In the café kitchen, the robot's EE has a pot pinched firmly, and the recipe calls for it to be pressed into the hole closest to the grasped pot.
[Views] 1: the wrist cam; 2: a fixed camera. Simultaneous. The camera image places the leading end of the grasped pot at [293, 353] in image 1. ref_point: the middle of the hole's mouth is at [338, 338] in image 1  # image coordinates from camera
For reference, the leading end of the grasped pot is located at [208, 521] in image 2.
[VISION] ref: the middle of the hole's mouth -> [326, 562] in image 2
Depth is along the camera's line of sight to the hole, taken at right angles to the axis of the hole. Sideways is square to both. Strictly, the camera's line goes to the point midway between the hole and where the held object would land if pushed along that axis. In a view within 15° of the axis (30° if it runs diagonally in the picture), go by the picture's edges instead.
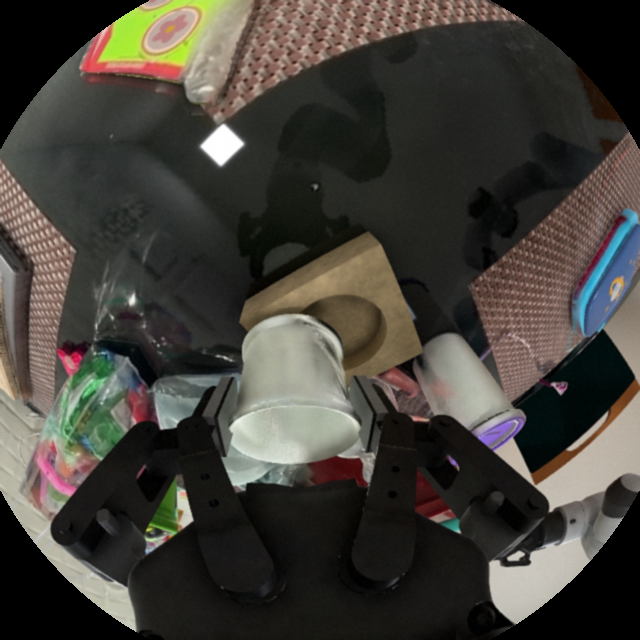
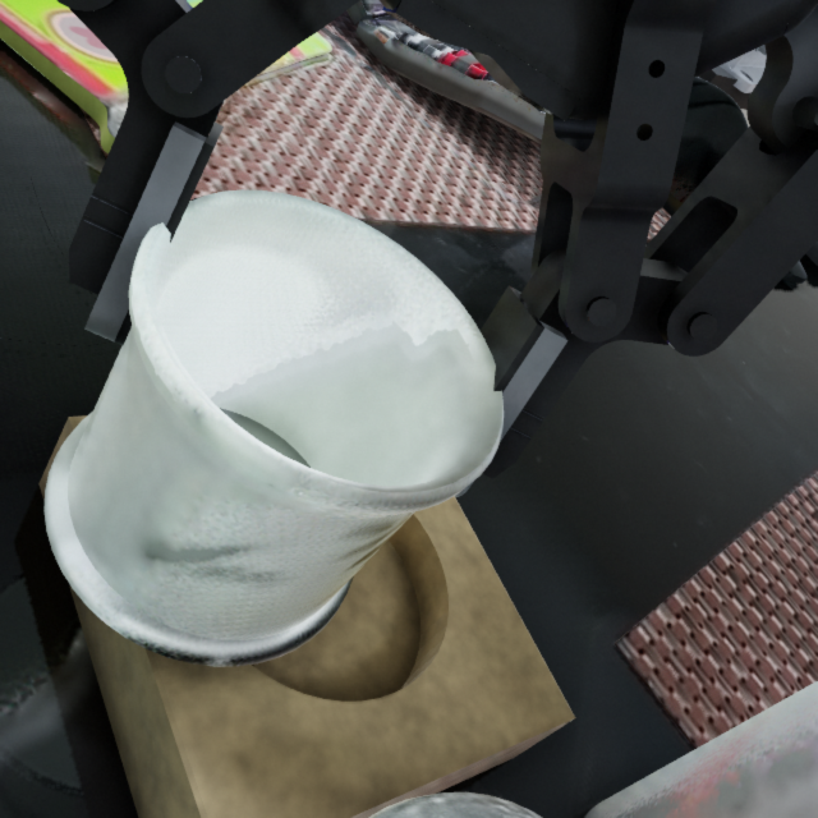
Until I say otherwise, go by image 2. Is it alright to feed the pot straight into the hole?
No. Move the pot 25.6 mm to the right and 17.0 mm further from the camera. Then push it straight in.

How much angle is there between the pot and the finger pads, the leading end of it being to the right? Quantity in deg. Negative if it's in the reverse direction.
1.0
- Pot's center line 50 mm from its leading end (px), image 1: [294, 422]
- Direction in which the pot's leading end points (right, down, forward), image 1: [-0.08, -0.60, 0.80]
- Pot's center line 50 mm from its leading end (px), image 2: [311, 371]
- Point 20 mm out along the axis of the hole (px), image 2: [368, 515]
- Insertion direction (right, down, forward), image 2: [-0.51, 0.61, 0.61]
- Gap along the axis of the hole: 7.1 mm
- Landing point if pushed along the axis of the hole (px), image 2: [196, 539]
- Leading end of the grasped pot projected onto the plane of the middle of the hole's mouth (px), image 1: [292, 346]

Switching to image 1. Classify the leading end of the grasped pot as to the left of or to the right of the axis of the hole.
Left

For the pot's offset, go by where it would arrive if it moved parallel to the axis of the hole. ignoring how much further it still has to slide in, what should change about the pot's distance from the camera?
make it closer

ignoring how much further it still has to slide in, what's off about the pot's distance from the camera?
it's too far
